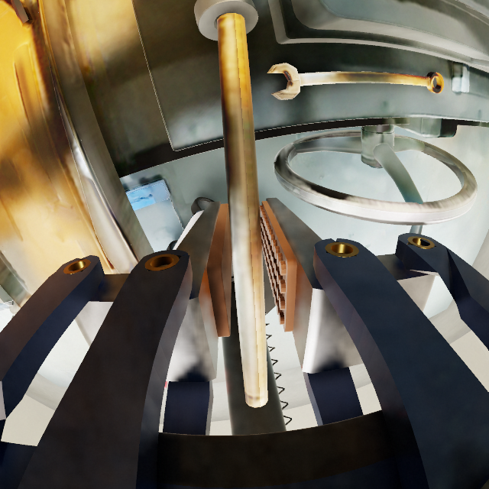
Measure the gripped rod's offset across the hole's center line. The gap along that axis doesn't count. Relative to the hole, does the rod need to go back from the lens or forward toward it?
Back from the lens, 4.2 mm.
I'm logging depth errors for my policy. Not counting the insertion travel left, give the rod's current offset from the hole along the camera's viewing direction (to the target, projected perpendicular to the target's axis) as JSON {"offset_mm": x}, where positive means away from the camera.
{"offset_mm": -4.2}
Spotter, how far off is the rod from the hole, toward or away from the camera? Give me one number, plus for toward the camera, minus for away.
+4.2 mm
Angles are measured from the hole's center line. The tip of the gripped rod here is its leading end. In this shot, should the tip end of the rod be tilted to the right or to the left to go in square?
It should be tilted to the left.
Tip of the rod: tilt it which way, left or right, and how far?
11° to the left
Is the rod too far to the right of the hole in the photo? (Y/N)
Y
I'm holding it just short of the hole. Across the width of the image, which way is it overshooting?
To the right.
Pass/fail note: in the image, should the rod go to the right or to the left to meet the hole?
To the left
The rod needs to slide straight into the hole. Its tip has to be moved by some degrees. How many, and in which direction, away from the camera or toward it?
7 degrees, away from the camera.
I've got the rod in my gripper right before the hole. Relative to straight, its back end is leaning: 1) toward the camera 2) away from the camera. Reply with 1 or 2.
2
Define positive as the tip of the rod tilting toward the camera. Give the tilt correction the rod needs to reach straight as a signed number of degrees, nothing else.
-7
